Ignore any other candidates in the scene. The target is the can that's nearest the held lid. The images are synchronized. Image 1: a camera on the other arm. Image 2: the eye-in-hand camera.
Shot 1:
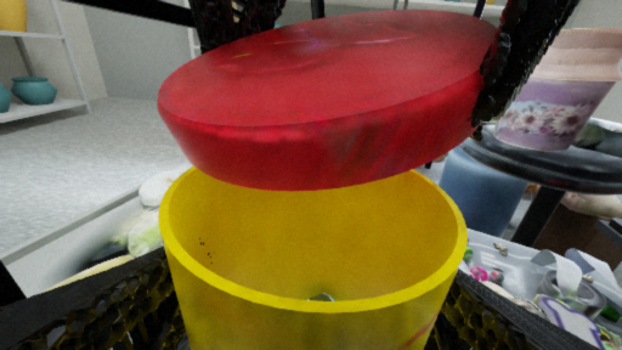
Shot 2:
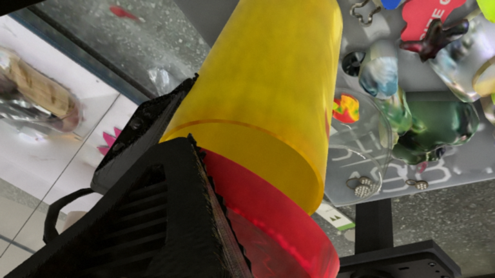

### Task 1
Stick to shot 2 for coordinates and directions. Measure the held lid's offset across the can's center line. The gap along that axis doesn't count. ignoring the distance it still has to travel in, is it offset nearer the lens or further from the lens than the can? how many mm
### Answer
nearer the lens, 14 mm
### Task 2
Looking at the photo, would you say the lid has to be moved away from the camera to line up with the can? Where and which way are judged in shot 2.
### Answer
Yes
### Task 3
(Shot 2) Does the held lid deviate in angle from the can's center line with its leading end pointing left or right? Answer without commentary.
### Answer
right
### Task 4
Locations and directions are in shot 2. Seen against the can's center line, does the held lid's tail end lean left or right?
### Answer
left
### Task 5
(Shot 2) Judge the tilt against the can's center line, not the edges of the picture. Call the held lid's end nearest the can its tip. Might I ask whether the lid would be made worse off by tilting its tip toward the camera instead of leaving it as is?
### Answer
Yes
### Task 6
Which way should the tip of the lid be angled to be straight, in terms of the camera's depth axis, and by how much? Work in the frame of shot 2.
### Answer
Away from the camera, 11.0°
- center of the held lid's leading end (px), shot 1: x=322, y=91
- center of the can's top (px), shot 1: x=314, y=185
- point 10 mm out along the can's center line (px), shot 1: x=317, y=155
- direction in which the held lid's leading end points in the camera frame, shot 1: [0.16, 0.75, 0.65]
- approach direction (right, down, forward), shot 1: [-0.07, 0.90, 0.44]
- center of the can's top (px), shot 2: x=236, y=182
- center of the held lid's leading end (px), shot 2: x=236, y=217
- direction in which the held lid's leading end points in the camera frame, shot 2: [0.51, -0.71, 0.49]
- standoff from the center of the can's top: 26 mm
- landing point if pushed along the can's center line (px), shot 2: x=250, y=168
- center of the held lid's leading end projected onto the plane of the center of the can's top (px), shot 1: x=315, y=166
